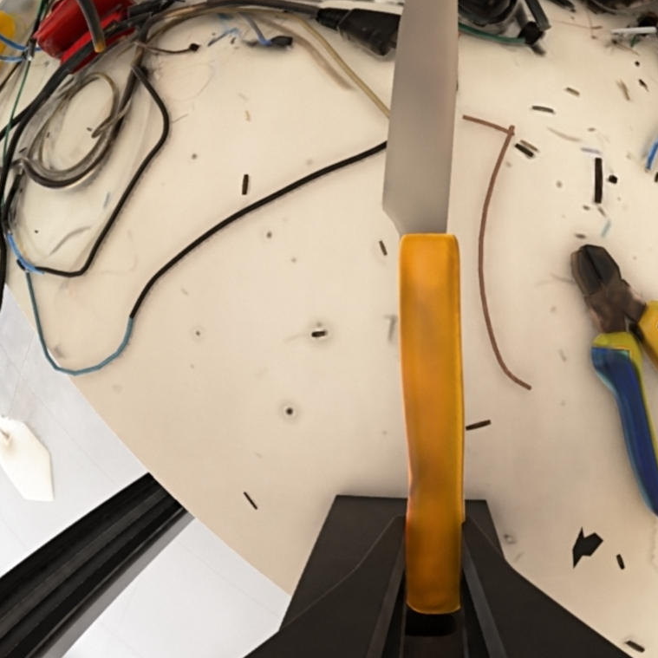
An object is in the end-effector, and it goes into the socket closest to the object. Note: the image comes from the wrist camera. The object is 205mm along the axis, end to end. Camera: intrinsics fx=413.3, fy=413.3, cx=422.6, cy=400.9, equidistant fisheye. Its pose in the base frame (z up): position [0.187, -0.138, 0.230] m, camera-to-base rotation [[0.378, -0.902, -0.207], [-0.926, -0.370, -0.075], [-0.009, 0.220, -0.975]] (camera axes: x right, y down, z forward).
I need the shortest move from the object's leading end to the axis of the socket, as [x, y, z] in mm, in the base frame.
[-1.1, 3.0, 2.0]
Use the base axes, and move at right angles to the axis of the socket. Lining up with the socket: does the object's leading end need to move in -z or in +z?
+z
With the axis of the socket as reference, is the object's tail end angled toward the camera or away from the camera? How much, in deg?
0°
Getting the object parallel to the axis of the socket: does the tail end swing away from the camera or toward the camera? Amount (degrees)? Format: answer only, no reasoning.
0°
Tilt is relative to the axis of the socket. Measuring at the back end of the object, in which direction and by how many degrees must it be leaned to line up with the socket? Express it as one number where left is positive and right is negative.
-3°
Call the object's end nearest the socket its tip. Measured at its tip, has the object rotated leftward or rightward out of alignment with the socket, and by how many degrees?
Rightward, 3°
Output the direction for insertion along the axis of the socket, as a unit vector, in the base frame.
[-0.94, -0.34, 0.00]
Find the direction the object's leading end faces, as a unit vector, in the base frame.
[-0.92, -0.39, 0.00]
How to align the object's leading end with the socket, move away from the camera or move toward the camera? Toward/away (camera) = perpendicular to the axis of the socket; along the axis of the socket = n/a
Toward
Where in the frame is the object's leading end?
(435,607)
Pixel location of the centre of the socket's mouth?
(423,623)
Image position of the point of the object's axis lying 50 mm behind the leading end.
(434,453)
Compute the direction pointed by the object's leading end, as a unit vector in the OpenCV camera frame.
[0.02, 0.97, 0.22]
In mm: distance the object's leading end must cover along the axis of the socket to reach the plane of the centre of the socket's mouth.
5 mm
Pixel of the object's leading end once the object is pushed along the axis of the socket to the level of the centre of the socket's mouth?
(434,619)
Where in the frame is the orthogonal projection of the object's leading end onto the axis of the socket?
(424,611)
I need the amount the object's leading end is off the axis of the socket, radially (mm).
4 mm
